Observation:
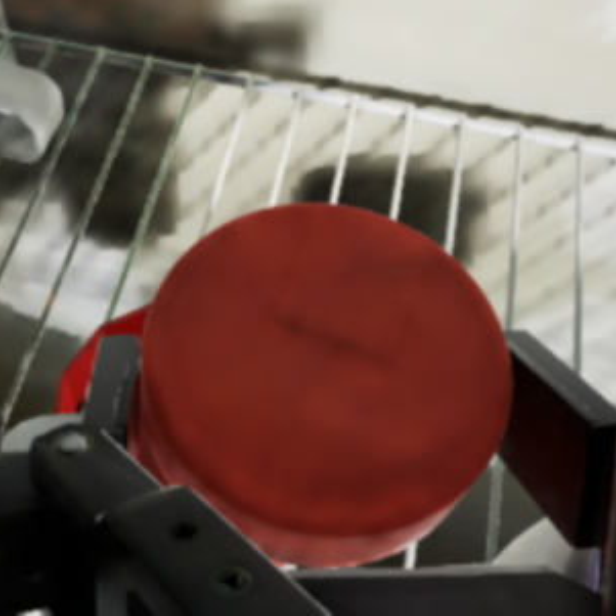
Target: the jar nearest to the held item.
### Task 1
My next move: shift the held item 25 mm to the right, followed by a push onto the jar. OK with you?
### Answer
No. That move goes the wrong way. Shift the held item 25 mm to the left. Then guide it straight on.

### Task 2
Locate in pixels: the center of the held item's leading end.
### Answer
(308, 396)

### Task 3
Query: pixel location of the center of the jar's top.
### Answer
(182, 414)

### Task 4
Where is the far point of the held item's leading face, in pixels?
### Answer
(318, 255)

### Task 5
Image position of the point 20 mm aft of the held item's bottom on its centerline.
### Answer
(321, 352)

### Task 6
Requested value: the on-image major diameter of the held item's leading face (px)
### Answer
341 px

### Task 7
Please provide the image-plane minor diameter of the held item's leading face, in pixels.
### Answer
307 px

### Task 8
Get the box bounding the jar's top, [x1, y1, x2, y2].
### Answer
[52, 299, 313, 550]

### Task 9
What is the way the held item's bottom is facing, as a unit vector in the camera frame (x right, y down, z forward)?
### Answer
[0.03, 0.55, 0.83]

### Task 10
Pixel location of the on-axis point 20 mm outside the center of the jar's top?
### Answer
(180, 377)

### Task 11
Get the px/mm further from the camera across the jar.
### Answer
4.4

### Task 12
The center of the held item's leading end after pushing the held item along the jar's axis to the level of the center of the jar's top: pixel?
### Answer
(297, 432)

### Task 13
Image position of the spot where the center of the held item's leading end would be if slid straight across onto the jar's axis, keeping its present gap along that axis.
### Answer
(180, 377)

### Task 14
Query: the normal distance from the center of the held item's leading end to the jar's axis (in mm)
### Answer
25 mm

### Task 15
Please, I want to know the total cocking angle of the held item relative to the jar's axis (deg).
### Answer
0°
